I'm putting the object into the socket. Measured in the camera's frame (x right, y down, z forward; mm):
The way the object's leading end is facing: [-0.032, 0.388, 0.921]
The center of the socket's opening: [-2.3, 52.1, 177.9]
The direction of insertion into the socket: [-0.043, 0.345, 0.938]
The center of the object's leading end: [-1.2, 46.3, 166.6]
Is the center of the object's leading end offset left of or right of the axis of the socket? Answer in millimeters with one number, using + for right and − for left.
+0.5

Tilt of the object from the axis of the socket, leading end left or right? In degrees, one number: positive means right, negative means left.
+1

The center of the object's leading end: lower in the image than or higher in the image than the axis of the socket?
Higher

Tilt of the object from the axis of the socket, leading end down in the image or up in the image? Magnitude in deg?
3 degrees down
